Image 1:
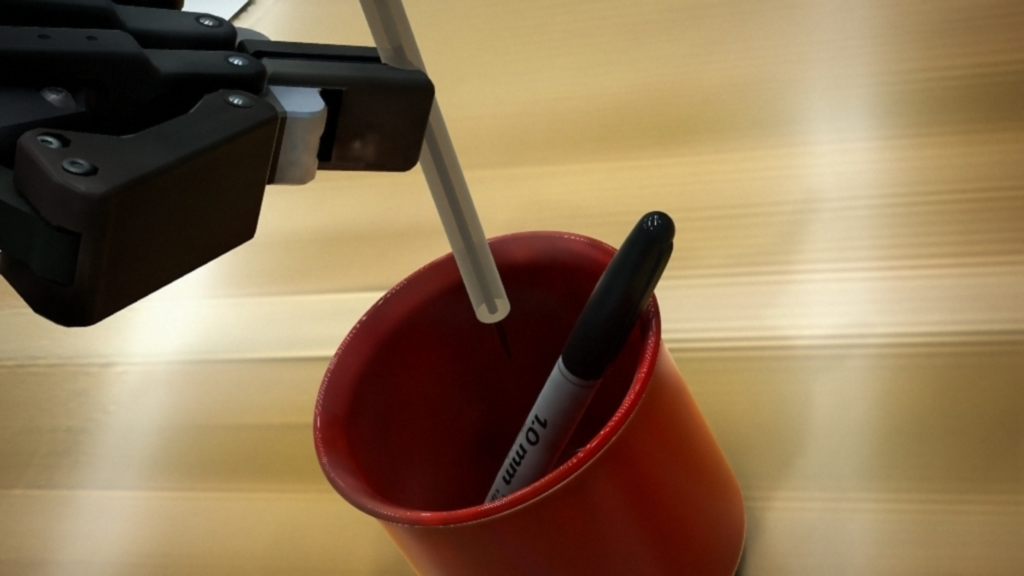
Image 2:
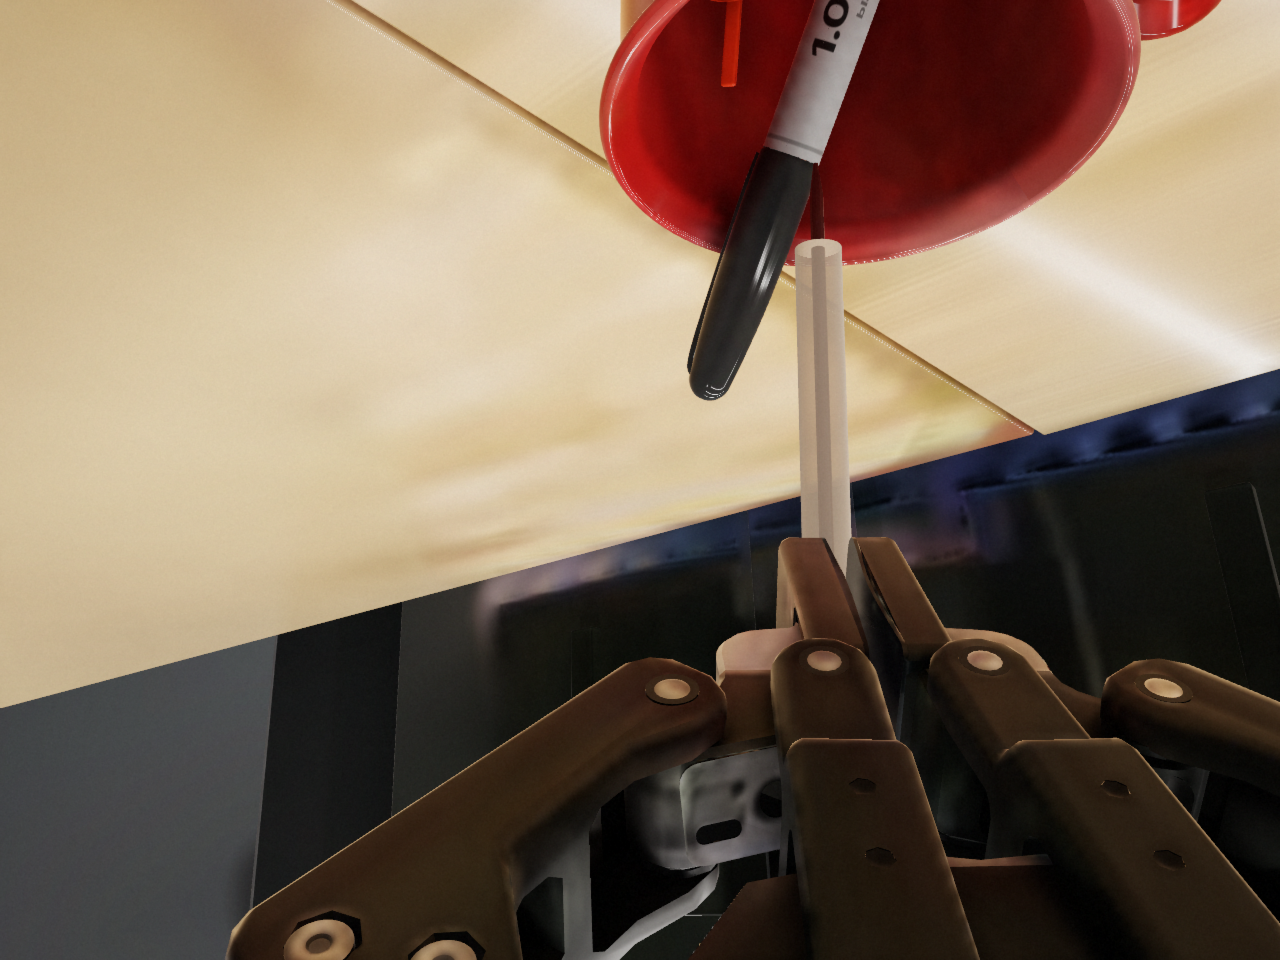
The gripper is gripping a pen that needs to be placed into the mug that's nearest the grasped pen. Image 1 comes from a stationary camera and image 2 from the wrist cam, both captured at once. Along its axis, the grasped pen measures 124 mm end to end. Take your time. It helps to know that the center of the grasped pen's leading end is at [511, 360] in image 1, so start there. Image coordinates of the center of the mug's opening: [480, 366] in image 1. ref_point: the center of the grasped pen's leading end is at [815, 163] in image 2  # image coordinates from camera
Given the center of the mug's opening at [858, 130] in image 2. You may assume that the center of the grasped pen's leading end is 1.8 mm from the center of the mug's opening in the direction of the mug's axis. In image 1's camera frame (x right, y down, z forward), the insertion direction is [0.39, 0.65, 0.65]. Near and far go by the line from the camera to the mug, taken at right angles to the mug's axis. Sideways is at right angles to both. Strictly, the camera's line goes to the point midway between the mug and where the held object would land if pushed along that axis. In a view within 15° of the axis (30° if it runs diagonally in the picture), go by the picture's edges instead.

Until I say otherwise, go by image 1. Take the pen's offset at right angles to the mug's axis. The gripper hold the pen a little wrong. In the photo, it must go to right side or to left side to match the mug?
Left side

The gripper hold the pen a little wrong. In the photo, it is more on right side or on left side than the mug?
Right side

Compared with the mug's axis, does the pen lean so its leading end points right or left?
left

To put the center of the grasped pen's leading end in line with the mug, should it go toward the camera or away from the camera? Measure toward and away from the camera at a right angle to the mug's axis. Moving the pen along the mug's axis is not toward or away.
away

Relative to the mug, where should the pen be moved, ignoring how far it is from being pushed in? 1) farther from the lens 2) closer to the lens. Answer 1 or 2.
1
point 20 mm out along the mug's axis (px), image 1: [445, 311]
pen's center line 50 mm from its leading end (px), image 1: [452, 199]
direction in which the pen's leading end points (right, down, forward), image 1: [0.25, 0.72, 0.64]
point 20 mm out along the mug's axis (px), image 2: [867, 231]
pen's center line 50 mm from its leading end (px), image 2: [823, 439]
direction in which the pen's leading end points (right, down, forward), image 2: [0.01, -0.98, 0.20]
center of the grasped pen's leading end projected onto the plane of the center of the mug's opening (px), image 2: [814, 154]
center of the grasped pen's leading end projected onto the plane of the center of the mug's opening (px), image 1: [514, 364]

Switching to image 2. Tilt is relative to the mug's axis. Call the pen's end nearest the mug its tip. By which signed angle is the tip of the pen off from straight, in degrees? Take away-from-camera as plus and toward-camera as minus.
-8°
